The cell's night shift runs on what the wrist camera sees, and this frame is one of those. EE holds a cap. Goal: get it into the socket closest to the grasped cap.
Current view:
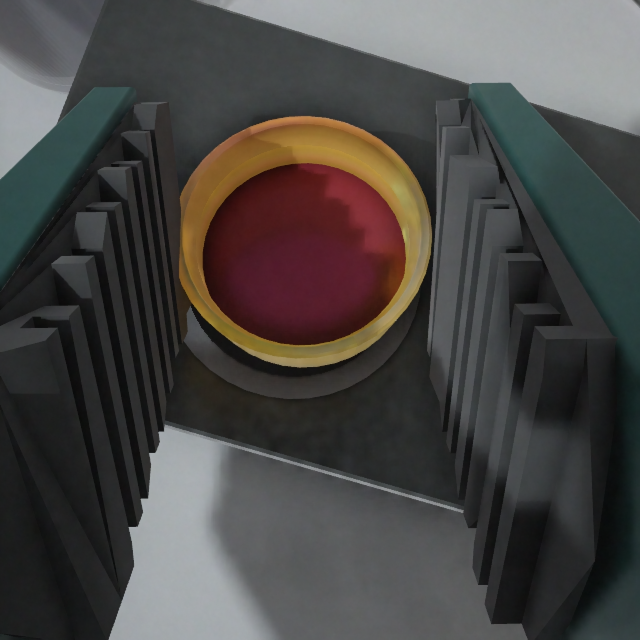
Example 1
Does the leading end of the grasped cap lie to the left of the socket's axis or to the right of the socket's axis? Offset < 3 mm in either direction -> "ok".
ok

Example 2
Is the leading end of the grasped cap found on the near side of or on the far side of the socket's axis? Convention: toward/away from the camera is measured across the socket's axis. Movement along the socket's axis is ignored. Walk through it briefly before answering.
Leading end at (304, 264), socket at (293, 269)
Gap along the axis ≈ 9.8 mm
Pushed straight in, it lands at (299, 285)
Its miss has a component of 14.3 px to the near side
Scale that way ≈ 7.5 px/mm
Offset = 14.3 / 7.5 = 1.9 mm
=> Near side

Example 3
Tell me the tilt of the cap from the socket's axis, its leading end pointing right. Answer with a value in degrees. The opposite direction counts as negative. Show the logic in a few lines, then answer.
Leading end at (304, 264)
10 mm back along its center line: (301, 231)
If it were straight, that would be at (311, 237)
The difference has a component of 11.3 px left
At about 9.69 px/mm, that's 11.3 / 9.69 = 1.2 mm
Its tail end leans asin(1.2 / 10) = 7° that way, so its leading end points right
=> 7

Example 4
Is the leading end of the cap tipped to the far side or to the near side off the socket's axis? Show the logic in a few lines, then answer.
Leading end at (304, 264)
10 mm back along its center line: (301, 231)
If it were straight, that would be at (311, 237)
The difference has a component of 4.2 px to the far side
At about 9.23 px/mm, that's 4.2 / 9.23 = 0.5 mm
Its tail end leans asin(0.5 / 10) = 3° that way, so its leading end points to the near side
=> Near side
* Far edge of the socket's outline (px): (317, 170)
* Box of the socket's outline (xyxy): [185, 168, 400, 376]
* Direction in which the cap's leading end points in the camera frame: [0.01, 0.27, 0.96]
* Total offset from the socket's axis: 2.2 mm
